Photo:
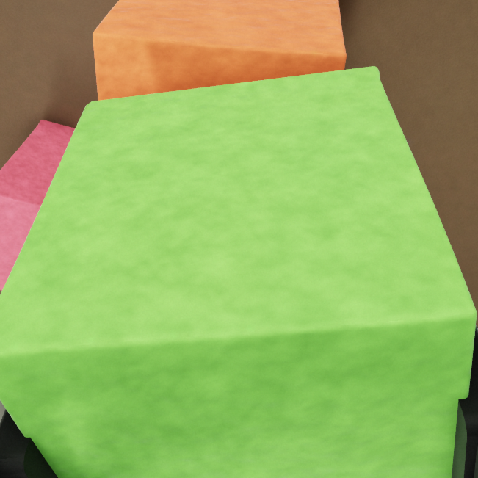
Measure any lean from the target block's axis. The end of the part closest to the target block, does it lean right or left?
It leans left.
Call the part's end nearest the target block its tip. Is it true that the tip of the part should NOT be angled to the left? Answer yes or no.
yes
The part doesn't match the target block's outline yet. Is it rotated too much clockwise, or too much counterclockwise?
It's rotated too much counterclockwise.
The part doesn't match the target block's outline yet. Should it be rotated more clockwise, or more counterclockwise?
It should be rotated more clockwise.
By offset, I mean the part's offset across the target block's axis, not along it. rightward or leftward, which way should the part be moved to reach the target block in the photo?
leftward
